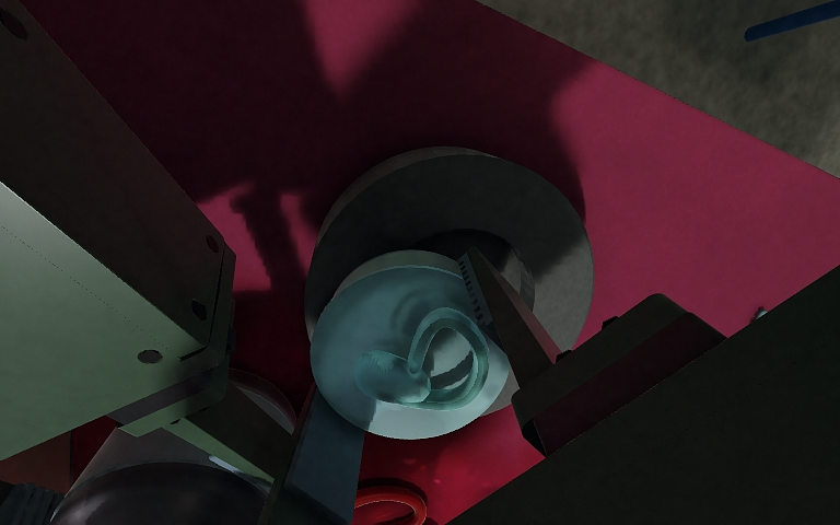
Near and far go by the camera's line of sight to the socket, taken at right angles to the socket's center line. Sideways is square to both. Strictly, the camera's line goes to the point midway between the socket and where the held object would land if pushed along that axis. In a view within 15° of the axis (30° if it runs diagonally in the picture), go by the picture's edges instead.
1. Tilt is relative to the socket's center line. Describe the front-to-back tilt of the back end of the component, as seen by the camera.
Leaning toward the camera
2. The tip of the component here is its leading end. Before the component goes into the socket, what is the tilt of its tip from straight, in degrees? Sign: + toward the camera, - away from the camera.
-3°
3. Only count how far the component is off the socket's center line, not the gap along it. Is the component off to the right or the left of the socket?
It's off to the left.
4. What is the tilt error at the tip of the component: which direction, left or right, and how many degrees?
Right, 7°
